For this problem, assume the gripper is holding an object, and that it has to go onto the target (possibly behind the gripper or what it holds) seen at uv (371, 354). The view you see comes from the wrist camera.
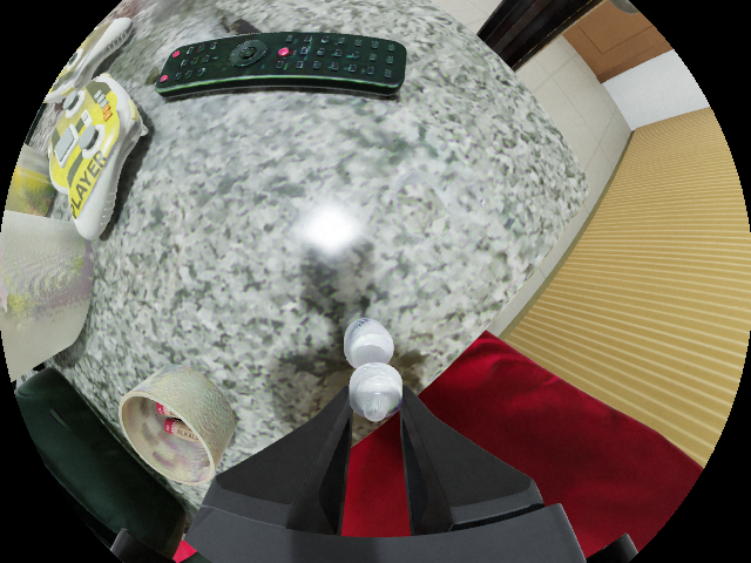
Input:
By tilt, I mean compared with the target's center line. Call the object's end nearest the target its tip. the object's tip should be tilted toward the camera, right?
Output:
no

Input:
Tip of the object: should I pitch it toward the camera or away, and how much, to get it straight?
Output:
Away, 7.3°

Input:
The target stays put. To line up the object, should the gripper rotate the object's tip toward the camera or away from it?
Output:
Rotate the tip 7.3° away from the camera.

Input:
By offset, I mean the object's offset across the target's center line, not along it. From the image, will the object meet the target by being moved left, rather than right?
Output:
No

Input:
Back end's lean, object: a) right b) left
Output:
b

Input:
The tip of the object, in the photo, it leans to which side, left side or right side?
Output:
right

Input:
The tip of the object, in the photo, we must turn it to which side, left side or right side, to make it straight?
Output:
left
